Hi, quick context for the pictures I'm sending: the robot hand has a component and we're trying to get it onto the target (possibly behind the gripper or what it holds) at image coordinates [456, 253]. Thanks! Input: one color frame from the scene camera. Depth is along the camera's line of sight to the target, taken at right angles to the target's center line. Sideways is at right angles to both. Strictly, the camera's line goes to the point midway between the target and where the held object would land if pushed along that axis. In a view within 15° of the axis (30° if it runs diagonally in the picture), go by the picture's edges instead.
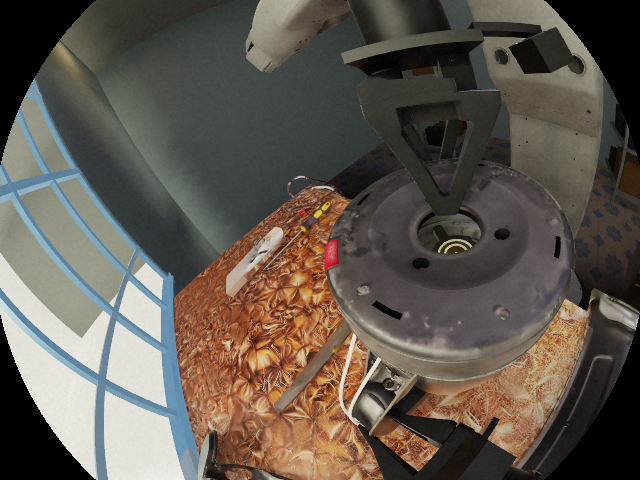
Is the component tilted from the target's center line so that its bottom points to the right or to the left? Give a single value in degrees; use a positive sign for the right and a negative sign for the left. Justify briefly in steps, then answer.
Bottom at (450,253)
30 mm back along its center line: (448,216)
If it were straight, that would be at (448,216)
The difference has a component of 0.3 px to the left
At about 1.75 px/mm, that's 0.3 / 1.75 = 0.2 mm
Its rear end leans asin(0.2 / 30) = 0° that way
Answer: 0
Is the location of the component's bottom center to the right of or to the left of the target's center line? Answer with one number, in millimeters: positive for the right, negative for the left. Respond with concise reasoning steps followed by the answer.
Bottom at (450,253), target at (456,253)
Gap along the axis ≈ 3.3 mm
Pushed straight on, it lands at (450,256)
Its miss has a component of 6.1 px to the left
Scale that way ≈ 1.47 px/mm
Offset = 6.1 / 1.47 = 4.1 mm
Answer: -4.1
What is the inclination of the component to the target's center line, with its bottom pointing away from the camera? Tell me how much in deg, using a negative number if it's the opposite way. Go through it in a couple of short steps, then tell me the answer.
Bottom at (450,253)
30 mm back along its center line: (448,216)
If it were straight, that would be at (448,216)
The difference has a component of 0.2 px further from the camera
At about 1.18 px/mm, that's 0.2 / 1.18 = 0.2 mm
Its rear end leans asin(0.2 / 30) = 0° that way
Answer: 0
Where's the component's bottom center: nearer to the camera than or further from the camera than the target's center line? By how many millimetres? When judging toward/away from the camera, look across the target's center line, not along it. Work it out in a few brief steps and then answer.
Bottom at (450,253), target at (456,253)
Gap along the axis ≈ 3.3 mm
Pushed straight on, it lands at (450,256)
Its miss has a component of 2.9 px nearer to the camera
Scale that way ≈ 1.18 px/mm
Offset = 2.9 / 1.18 = 2.5 mm
Answer: Nearer, 2.5 mm
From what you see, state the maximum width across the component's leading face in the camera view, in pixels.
225 px
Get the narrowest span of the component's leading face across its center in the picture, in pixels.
191 px
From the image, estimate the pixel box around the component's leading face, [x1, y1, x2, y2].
[337, 186, 561, 379]
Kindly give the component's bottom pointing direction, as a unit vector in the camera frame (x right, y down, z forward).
[0.41, 0.70, 0.58]
